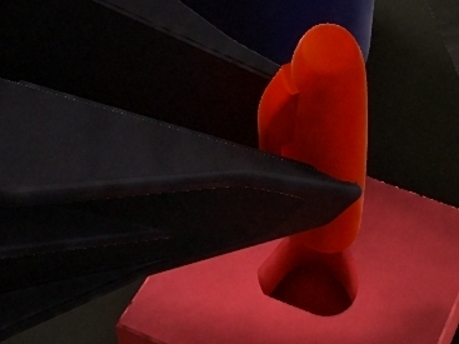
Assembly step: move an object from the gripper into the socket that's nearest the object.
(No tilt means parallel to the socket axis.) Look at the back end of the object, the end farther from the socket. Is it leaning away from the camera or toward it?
Toward it
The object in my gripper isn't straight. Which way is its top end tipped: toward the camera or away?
Toward the camera.
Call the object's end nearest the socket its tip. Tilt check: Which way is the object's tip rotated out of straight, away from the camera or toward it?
The tip is rotated 4.3° away from the camera.
